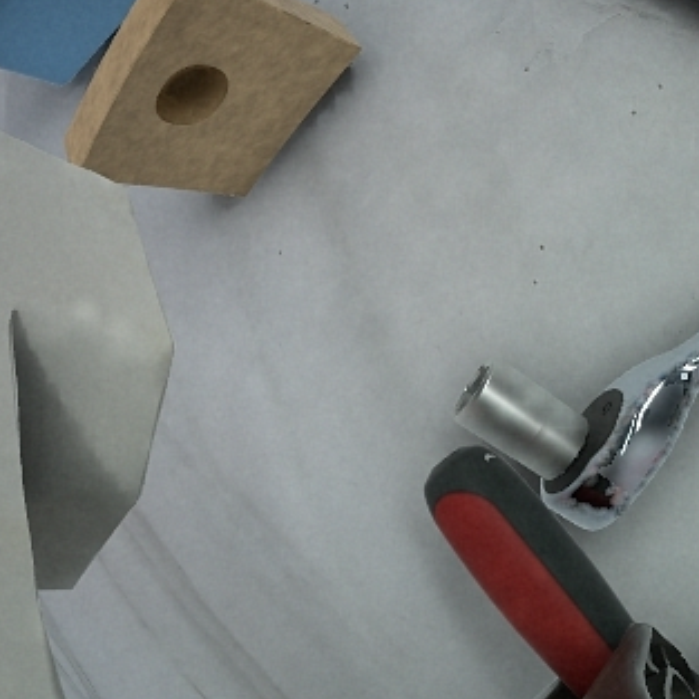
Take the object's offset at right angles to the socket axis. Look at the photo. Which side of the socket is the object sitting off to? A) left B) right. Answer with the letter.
B
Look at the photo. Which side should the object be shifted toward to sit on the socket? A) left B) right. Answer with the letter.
A
